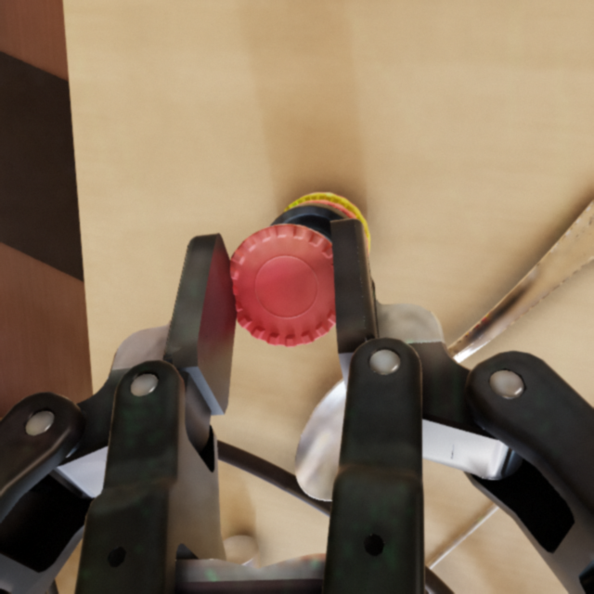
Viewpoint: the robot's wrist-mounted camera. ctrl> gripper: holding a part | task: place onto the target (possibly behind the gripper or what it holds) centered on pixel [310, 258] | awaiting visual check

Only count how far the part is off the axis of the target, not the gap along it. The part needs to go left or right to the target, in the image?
Right

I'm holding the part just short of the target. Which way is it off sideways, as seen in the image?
Left.

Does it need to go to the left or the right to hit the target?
right

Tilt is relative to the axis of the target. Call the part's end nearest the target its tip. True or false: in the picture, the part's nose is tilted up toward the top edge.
False

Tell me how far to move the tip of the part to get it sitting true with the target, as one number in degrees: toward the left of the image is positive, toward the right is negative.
-8°

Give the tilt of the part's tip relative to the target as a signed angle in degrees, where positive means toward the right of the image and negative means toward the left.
-8°

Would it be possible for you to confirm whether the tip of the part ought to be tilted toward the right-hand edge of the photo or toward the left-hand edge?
It ought to be tilted toward the right-hand edge.

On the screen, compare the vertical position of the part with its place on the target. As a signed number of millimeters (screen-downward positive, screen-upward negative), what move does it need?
-2 mm
